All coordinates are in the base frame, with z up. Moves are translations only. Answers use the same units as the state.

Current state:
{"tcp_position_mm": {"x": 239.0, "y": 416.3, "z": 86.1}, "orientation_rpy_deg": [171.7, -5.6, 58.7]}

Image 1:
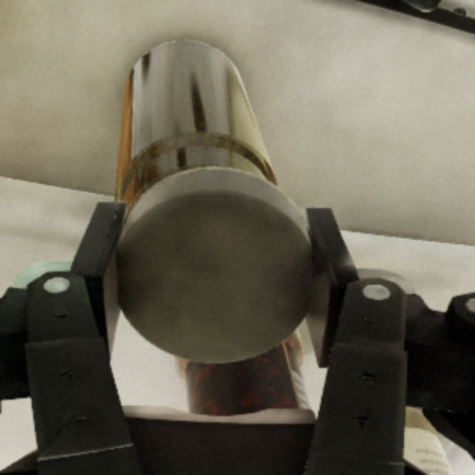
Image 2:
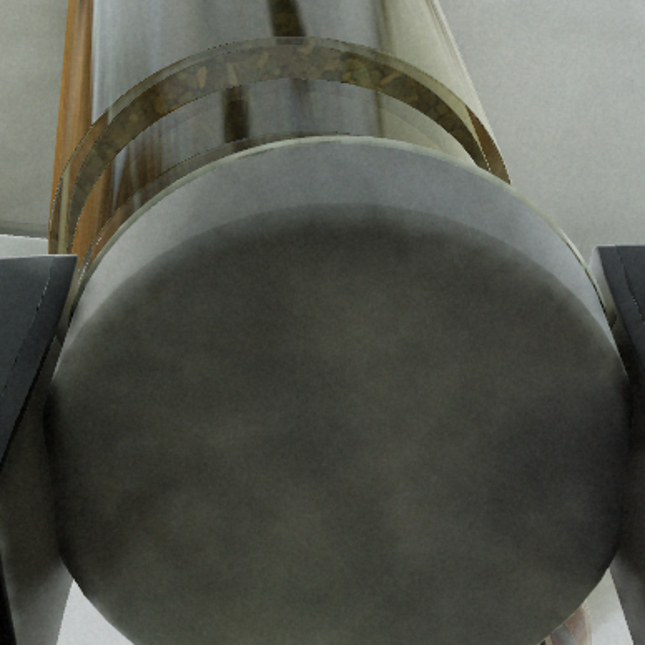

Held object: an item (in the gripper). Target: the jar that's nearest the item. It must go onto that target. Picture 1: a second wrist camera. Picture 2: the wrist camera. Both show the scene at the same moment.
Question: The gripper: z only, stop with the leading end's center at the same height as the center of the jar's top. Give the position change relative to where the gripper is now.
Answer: {"x": 0.0, "y": 0.0, "z": -8.4}
